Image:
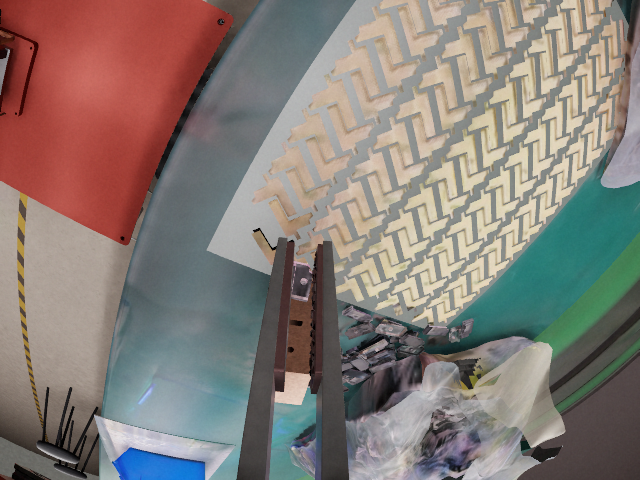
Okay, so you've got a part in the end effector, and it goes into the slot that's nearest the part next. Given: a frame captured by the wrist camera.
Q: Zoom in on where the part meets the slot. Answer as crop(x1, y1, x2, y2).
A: crop(240, 240, 340, 340)
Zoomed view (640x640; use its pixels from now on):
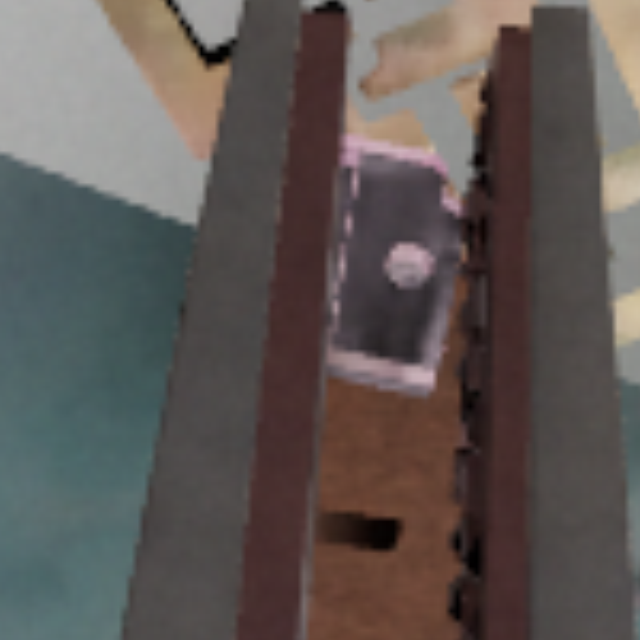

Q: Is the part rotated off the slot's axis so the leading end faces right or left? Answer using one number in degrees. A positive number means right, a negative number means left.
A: 1

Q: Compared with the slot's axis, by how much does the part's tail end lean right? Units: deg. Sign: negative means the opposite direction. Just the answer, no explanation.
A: -1

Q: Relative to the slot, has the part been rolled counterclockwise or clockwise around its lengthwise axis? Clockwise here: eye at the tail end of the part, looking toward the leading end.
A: Clockwise

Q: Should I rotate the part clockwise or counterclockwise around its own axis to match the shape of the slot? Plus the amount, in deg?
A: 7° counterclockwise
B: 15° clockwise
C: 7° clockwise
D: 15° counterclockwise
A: A

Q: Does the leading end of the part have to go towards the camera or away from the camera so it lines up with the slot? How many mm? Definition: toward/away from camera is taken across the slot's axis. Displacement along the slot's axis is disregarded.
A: 2.1 mm towards

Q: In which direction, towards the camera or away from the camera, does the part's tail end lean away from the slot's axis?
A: Towards
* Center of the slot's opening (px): [336, 527]
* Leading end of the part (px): [372, 371]
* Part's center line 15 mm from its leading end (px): [397, 227]
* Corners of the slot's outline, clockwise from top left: [275, 501], [401, 519], [399, 553], [271, 535]
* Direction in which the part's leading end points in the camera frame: [-0.16, 0.76, 0.63]
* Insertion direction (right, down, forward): [-0.19, 0.80, 0.57]
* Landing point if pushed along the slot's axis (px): [343, 507]
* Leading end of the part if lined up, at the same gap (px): [365, 392]
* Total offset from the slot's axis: 2.1 mm
